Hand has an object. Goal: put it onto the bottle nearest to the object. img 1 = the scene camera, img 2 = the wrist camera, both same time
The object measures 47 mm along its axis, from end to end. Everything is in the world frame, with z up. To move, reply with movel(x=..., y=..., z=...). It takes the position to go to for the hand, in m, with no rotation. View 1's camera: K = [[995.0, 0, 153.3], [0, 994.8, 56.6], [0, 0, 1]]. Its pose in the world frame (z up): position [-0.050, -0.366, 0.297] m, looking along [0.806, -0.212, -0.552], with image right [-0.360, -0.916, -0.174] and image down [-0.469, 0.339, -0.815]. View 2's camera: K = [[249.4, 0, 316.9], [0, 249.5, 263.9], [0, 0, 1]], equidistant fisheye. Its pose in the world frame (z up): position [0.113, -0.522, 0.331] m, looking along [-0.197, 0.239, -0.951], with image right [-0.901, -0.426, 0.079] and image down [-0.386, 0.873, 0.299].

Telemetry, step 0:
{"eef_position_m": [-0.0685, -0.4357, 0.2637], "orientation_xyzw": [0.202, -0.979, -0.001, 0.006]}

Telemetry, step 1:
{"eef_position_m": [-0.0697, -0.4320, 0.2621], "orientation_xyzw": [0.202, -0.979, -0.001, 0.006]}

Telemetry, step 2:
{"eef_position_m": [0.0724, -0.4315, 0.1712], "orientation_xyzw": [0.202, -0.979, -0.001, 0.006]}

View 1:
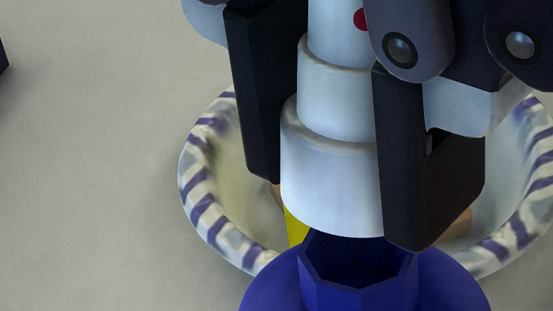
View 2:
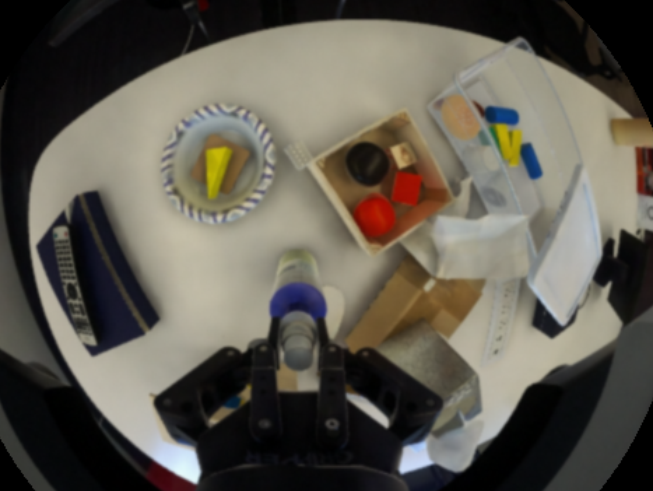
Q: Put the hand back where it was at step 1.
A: movel(x=-0.0697, y=-0.4320, z=0.2621)
